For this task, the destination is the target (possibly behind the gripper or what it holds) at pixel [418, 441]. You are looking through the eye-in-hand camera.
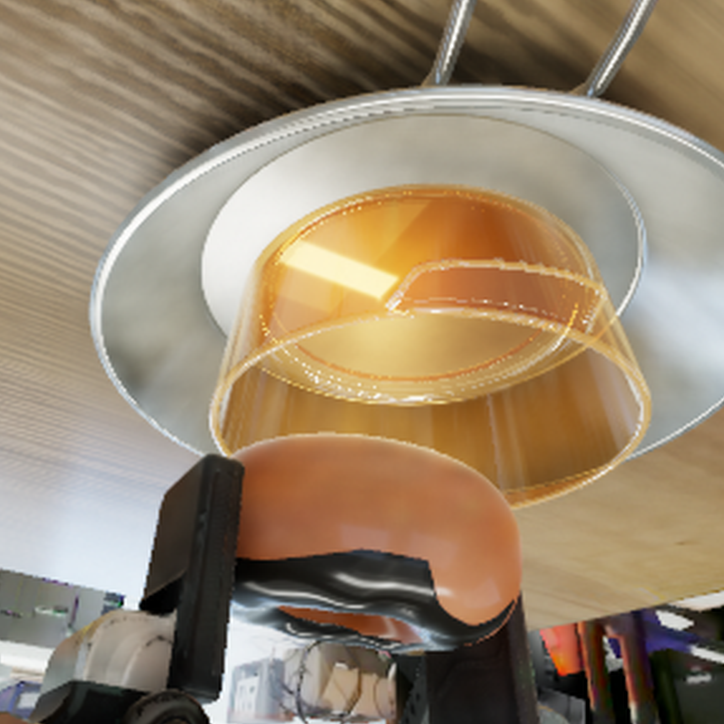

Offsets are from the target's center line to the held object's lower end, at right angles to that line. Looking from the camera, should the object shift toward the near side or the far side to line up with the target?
Far side
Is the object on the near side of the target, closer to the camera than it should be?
Yes
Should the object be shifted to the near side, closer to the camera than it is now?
No
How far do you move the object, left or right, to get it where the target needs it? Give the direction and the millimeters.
13 mm right
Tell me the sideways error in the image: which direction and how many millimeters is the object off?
Left, 13 mm
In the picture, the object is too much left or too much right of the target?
Too much left
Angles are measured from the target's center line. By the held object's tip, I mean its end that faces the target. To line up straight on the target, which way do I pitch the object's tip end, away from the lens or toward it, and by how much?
Away from the lens, 6°
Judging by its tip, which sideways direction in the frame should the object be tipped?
Left
